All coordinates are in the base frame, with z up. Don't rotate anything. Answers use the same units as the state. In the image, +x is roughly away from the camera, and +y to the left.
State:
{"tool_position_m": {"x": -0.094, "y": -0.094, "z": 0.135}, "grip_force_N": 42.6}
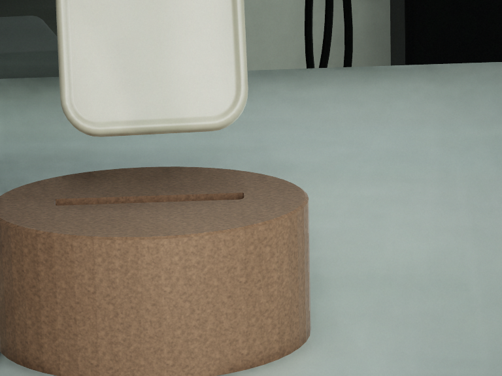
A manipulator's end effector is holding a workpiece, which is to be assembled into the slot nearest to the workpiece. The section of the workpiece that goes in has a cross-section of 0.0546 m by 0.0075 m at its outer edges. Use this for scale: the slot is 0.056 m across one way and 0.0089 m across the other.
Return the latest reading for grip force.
42.6 N
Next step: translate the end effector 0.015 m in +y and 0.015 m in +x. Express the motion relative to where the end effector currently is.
{"x": 0.015, "y": 0.015, "z": 0.000}
